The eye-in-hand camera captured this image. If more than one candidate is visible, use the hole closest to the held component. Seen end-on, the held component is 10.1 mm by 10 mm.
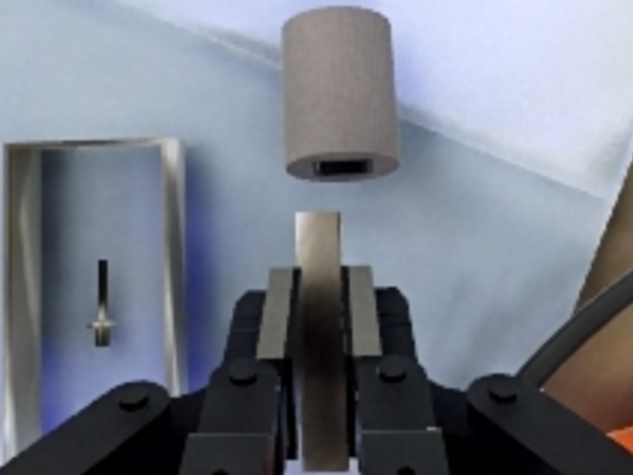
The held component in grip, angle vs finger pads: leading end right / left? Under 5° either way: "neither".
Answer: neither
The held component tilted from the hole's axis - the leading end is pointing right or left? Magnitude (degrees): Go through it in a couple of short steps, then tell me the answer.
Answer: Leading end at (319, 216)
50 mm back along its center line: (326, 449)
If it were straight, that would be at (327, 449)
The difference has a component of 0.6 px left
At about 4.71 px/mm, that's 0.6 / 4.71 = 0.1 mm
Its tail end leans asin(0.1 / 50) = 0° that way
Final answer: 0°
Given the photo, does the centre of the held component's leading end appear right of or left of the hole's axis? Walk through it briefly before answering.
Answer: Leading end at (319, 216), hole at (342, 167)
Gap along the axis ≈ 11.0 mm
Pushed straight in, it lands at (317, 170)
Its miss has a component of 25.1 px left
Scale that way ≈ 4.24 px/mm
Offset = 25.1 / 4.24 = 5.9 mm
Final answer: Left
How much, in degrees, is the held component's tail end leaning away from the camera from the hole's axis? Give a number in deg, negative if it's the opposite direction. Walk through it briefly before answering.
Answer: If it were straight, the held component would be seen about 77° from end-on
It's seen about 78° from end-on
Its tail end leans 78 - 77 = 1° away from the camera, so its leading end points towards the camera
Final answer: 1
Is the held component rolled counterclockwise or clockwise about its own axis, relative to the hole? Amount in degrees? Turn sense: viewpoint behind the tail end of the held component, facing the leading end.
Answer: Hard to tell from this view: somewhere between 28° clockwise and 5° counterclockwise. A closer look or another angle would help.
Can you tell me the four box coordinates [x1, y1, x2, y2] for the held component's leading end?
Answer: [295, 210, 341, 221]
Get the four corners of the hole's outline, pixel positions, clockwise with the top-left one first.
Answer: (317, 162), (366, 160), (366, 173), (320, 175)
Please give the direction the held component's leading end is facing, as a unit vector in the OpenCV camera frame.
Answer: [-0.03, -0.93, 0.36]
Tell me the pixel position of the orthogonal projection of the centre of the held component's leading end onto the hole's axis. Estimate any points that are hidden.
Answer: (344, 214)
